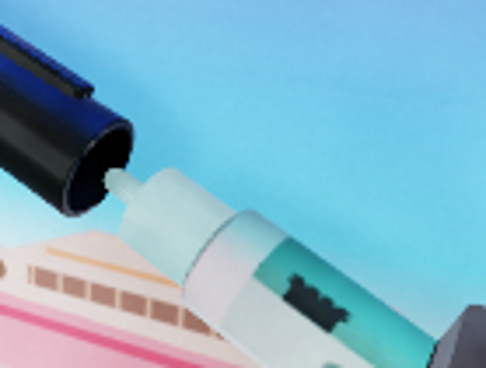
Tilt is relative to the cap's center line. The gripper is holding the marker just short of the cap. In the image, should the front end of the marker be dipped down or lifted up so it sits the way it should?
down
